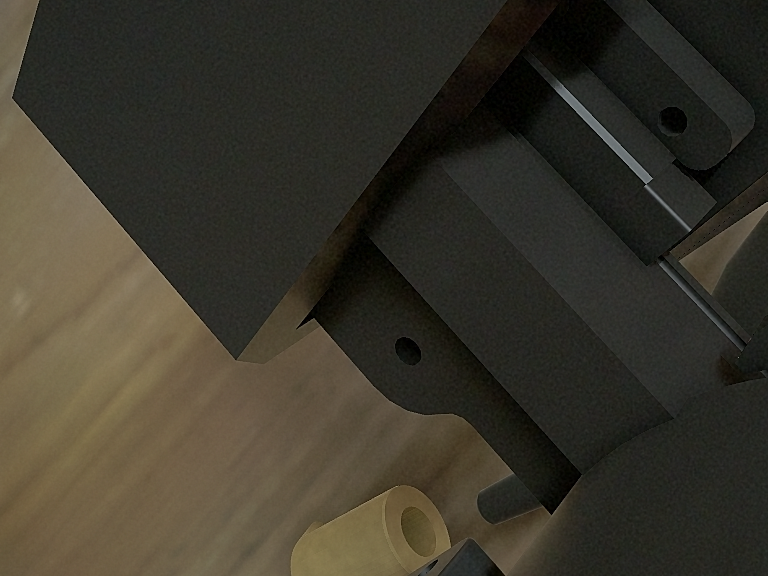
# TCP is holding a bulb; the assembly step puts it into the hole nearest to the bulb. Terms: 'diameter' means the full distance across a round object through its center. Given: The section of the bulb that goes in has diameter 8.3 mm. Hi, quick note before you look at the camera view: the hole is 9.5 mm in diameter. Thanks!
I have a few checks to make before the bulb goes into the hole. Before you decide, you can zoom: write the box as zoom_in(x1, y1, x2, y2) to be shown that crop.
zoom_in(380, 426, 530, 576)
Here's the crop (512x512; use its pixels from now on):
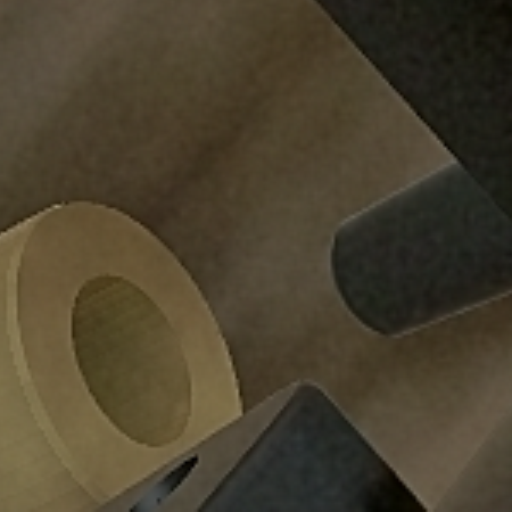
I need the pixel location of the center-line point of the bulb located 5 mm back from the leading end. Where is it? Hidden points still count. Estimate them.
x=434, y=248
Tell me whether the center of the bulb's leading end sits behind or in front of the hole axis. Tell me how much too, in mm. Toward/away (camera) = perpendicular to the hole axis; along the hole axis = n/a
Behind, 5.2 mm
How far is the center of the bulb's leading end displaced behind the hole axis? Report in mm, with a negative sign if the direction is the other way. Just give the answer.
5.2
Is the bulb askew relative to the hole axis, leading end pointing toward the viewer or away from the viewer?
Toward
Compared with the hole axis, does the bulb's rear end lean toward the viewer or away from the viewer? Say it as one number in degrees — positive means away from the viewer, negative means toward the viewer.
4
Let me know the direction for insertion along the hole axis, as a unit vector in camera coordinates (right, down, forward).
[-0.71, 0.50, 0.49]
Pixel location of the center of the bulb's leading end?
x=357, y=285
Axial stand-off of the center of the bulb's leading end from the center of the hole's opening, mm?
11.6 mm
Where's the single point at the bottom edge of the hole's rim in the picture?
x=171, y=443
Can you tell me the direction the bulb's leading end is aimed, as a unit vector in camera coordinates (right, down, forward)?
[-0.76, 0.49, 0.43]
